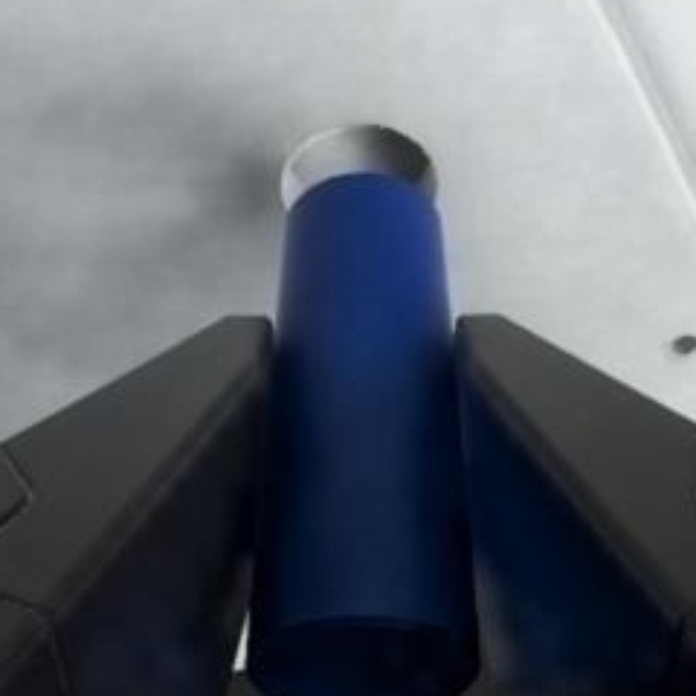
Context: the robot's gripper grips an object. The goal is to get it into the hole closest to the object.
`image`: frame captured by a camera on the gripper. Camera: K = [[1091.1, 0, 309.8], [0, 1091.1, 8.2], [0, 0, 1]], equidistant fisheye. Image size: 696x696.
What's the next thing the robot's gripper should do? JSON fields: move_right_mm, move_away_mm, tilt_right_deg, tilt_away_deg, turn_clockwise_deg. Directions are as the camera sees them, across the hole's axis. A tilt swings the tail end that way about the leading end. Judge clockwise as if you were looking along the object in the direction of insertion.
{"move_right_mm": -0.3, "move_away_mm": 4.3, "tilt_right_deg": 0, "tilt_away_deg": 1, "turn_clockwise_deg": 0}
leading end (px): [362, 233]
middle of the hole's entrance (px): [359, 188]
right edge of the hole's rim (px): [436, 186]
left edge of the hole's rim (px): [281, 190]
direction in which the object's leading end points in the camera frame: [0.03, -0.46, 0.89]
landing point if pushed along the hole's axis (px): [361, 157]
